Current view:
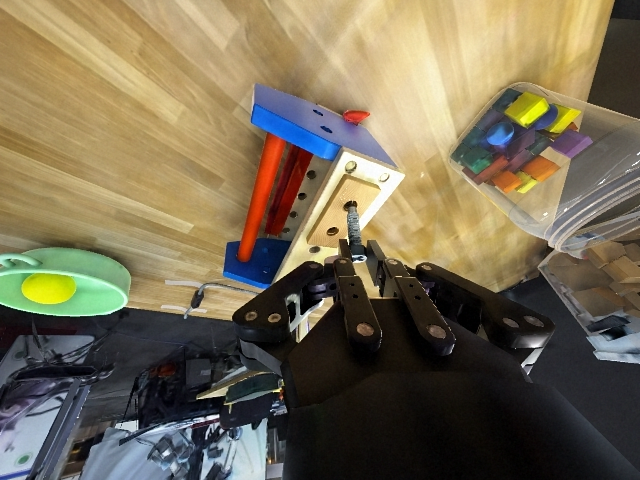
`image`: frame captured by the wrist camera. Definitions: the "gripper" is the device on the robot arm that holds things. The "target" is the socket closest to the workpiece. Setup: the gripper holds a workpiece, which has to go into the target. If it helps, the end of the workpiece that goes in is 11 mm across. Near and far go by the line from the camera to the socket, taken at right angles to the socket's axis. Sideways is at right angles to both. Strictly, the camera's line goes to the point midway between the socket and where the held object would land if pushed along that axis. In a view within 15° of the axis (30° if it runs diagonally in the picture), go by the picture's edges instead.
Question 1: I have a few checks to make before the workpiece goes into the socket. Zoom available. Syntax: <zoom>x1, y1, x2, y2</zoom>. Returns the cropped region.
<zoom>310, 170, 410, 270</zoom>
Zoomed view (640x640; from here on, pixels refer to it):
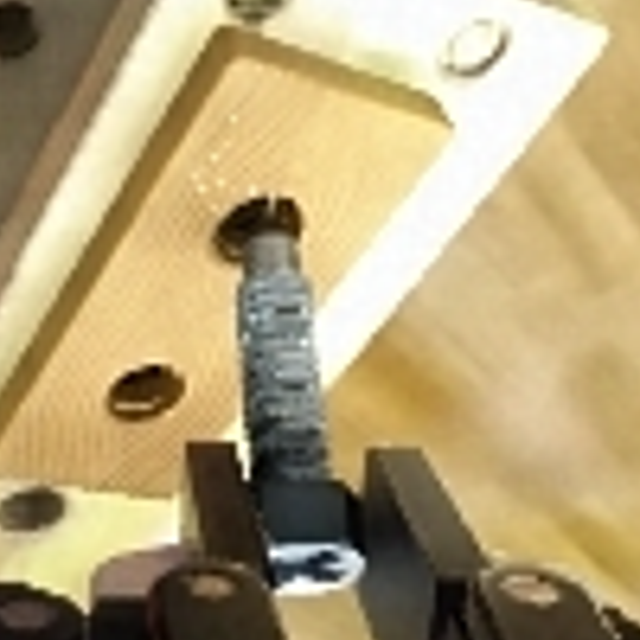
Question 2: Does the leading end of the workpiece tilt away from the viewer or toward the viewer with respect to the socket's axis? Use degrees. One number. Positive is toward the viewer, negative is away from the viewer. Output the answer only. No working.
9
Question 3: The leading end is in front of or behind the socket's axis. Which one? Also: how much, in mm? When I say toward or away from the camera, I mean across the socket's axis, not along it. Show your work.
Leading end at (269, 246), socket at (259, 232)
Gap along the axis ≈ 3.1 mm
Pushed straight in, it lands at (263, 232)
Its miss has a component of 1.9 px away from the viewer
Scale that way ≈ 4.73 px/mm
Offset = 1.9 / 4.73 = 0.4 mm
Answer: behind, 0.4 mm
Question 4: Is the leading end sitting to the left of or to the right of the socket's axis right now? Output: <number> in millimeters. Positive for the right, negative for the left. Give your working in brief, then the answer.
Leading end at (269, 246), socket at (259, 232)
Gap along the axis ≈ 3.1 mm
Pushed straight in, it lands at (263, 232)
Its miss has a component of 3.7 px to the right
Scale that way ≈ 6.83 px/mm
Offset = 3.7 / 6.83 = 0.5 mm
Answer: 0.5
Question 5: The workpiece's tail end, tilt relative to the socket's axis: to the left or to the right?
left
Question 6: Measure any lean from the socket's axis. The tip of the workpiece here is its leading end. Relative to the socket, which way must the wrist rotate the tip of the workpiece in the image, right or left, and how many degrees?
Left, 16 degrees
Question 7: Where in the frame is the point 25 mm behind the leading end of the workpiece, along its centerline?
(282, 395)
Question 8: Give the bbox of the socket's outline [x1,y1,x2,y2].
[215, 196, 303, 266]
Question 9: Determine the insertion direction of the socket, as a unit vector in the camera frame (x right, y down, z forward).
[-0.19, -0.75, 0.63]
